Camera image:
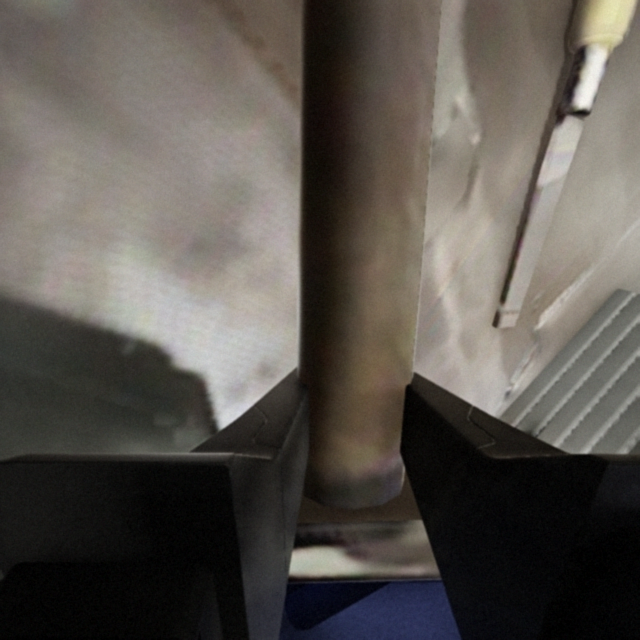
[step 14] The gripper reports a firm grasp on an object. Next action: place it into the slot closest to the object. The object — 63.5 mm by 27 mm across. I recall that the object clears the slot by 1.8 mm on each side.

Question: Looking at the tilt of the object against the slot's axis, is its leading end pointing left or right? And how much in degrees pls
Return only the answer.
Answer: 1° left
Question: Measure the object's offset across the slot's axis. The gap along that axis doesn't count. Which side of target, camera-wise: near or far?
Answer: Near.
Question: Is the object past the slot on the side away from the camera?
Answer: No
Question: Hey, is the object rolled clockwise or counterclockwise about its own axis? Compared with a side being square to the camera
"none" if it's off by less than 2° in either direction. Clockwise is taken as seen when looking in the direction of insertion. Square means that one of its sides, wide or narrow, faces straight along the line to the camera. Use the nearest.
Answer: Counterclockwise
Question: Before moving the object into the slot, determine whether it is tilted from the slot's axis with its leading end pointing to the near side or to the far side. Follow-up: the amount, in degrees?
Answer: 1° to the near side
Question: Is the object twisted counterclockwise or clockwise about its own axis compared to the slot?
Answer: Clockwise
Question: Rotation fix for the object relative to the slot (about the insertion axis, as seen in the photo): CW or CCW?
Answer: CCW
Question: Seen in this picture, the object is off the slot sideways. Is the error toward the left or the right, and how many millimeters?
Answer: Toward the left, 0.6 mm
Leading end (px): (365,545)
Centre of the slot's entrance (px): (367,539)
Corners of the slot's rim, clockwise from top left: (264,541), (414,476), (471,536), (293,638)
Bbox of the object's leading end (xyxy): [273, 511, 468, 587]
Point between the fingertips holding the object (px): (342,378)
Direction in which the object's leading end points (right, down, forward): [0.01, 0.95, 0.32]
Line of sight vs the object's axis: 37°
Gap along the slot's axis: 2.8 mm
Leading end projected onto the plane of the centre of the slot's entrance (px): (365,550)
